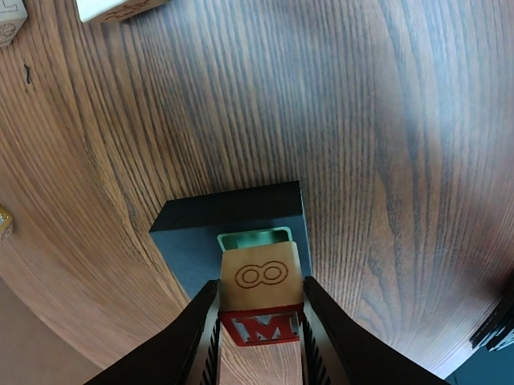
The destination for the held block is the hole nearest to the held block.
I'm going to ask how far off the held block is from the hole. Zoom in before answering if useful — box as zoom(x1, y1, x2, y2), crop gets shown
zoom(150, 175, 360, 385)
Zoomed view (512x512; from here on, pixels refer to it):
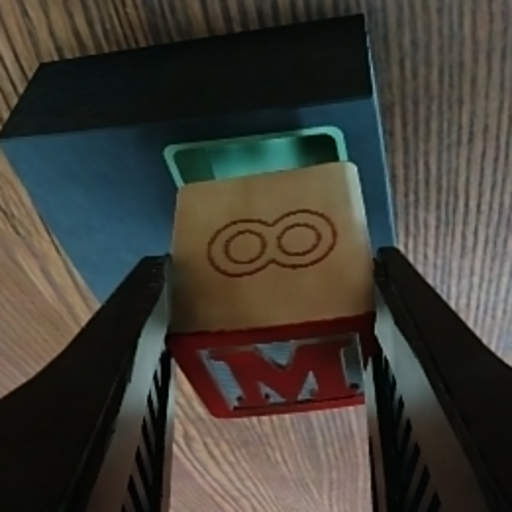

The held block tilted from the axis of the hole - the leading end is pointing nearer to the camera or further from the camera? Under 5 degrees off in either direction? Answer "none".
none

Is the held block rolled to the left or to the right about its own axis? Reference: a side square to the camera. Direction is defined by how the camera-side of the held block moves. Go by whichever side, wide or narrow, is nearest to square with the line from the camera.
Left

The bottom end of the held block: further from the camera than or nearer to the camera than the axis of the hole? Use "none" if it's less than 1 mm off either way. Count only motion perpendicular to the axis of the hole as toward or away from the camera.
Nearer

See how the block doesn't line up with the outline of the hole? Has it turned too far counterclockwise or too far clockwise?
clockwise

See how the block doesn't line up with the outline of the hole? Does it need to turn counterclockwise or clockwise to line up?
counterclockwise

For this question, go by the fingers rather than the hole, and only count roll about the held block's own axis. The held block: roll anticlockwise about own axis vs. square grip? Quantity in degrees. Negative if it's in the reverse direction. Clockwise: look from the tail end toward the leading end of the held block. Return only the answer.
10.7

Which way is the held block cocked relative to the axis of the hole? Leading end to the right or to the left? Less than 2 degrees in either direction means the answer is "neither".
Left

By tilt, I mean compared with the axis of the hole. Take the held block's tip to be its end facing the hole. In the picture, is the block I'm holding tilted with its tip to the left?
Yes
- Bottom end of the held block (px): (279, 228)
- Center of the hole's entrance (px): (267, 199)
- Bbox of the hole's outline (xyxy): [169, 131, 355, 252]
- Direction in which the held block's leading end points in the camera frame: [-0.02, -0.55, 0.84]
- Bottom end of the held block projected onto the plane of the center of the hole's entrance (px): (283, 170)
